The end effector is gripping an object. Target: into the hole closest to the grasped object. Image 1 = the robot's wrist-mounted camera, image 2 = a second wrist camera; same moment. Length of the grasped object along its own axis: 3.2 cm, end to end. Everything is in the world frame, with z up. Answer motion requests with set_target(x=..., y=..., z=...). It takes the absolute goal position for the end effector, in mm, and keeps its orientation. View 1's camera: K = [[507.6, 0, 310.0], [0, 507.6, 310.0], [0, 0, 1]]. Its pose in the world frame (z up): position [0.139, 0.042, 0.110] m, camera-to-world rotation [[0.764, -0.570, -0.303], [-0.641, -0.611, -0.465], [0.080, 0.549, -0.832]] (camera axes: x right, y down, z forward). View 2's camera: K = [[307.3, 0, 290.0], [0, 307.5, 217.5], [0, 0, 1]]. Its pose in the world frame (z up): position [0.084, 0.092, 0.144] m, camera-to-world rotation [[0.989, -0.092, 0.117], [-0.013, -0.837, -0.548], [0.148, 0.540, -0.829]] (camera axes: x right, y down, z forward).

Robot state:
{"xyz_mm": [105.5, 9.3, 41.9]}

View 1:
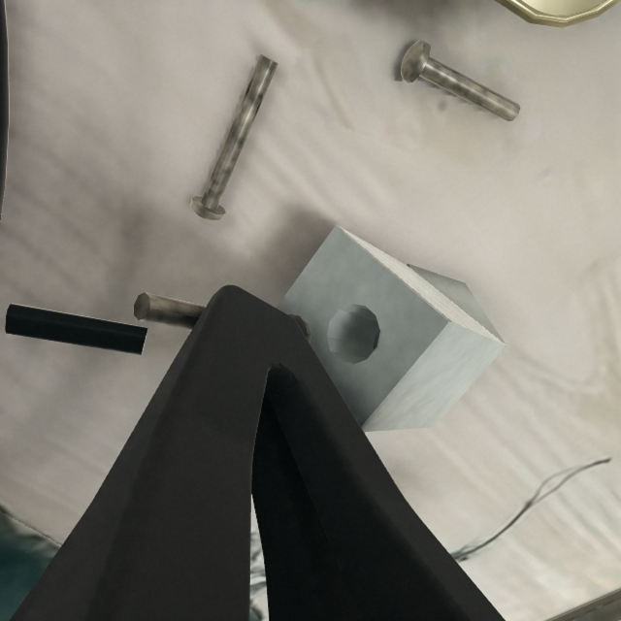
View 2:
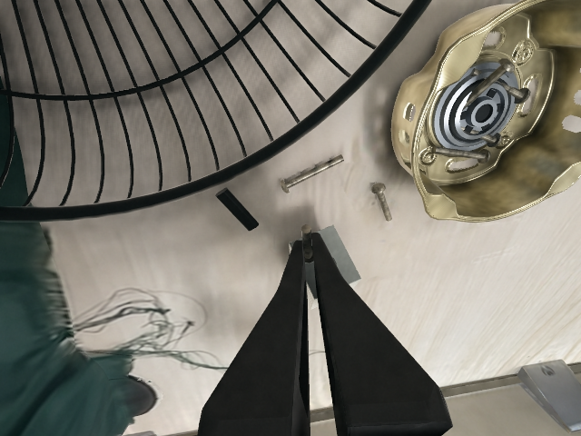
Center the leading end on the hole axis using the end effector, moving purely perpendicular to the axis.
set_target(x=113.3, y=7.7, z=45.6)
